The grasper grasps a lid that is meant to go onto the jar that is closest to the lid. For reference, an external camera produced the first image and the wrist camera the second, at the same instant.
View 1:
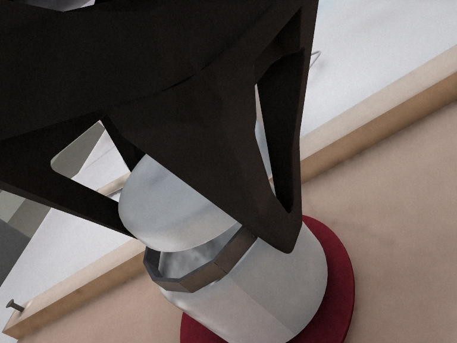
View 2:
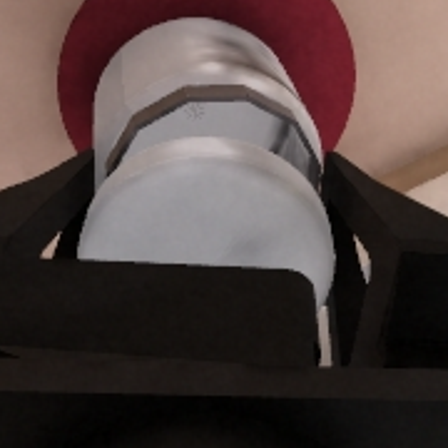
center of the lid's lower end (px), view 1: [200, 181]
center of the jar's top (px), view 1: [197, 215]
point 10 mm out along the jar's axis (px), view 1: [179, 199]
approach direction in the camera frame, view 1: [0.59, 0.66, 0.47]
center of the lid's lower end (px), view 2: [209, 248]
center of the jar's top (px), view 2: [216, 195]
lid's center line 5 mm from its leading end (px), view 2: [208, 259]
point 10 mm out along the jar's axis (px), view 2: [221, 216]
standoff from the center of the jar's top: 7.5 mm
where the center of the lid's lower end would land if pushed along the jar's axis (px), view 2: [205, 231]
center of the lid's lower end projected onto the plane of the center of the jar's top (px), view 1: [212, 193]
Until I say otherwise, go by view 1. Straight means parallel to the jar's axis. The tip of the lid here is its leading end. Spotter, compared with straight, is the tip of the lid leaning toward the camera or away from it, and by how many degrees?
Away from the camera, 8°
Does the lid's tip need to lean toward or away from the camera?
It needs to lean toward the camera.
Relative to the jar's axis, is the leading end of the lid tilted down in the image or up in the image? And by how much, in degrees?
4 deg down
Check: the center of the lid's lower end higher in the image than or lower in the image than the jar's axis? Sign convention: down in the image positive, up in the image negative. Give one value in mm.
-10.1
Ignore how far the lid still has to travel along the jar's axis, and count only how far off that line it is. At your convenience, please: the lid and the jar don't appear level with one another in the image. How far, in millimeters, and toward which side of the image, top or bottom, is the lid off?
Toward the top, 10.1 mm
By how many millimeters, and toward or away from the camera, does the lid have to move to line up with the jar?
3.7 mm toward the camera.
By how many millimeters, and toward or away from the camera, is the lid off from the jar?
3.7 mm away from the camera.
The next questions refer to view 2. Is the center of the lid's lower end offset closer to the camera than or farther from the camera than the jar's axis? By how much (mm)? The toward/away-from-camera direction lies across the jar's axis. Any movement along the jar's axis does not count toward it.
9.7 mm farther
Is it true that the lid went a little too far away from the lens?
Yes
